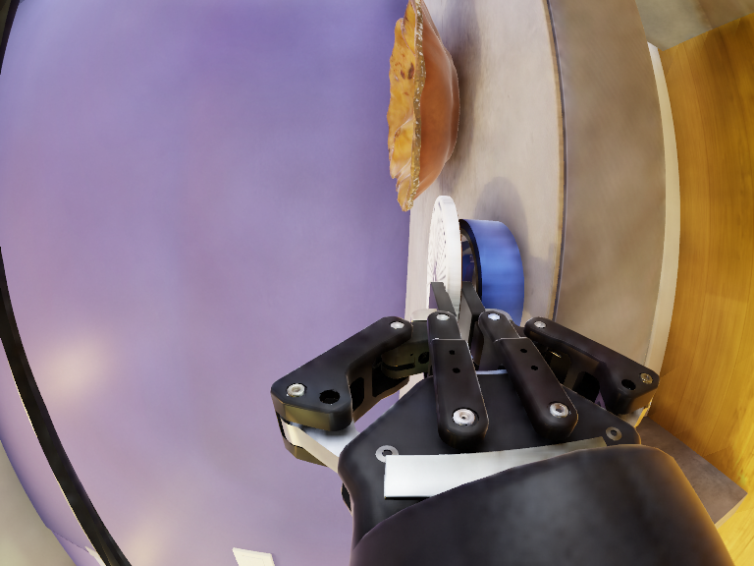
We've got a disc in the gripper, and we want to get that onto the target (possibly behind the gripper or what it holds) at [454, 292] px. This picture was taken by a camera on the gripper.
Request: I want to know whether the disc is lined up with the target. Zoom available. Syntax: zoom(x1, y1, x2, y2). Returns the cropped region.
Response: zoom(340, 170, 610, 440)
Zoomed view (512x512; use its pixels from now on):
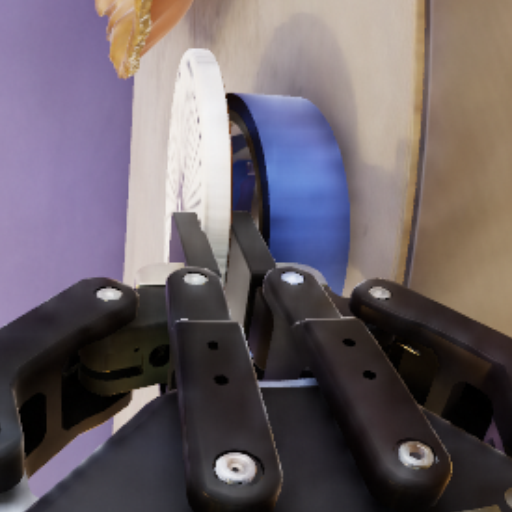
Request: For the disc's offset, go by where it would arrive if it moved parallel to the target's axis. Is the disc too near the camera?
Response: Yes
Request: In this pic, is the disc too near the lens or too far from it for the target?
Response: Too near
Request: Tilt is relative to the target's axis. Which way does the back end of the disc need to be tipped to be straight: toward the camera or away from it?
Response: The back end needs to be tipped toward the camera.
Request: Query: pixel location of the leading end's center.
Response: [203, 207]
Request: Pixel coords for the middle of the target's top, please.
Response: [217, 231]
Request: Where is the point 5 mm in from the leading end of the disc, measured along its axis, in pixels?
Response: [188, 206]
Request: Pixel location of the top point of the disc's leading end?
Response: [204, 54]
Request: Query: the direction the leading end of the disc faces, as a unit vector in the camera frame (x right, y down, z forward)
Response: [1.00, 0.03, -0.06]
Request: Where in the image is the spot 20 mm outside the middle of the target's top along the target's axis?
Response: [160, 229]
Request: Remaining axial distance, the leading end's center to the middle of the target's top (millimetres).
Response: 6.6 mm
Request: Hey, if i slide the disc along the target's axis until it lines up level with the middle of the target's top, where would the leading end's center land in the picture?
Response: [221, 208]
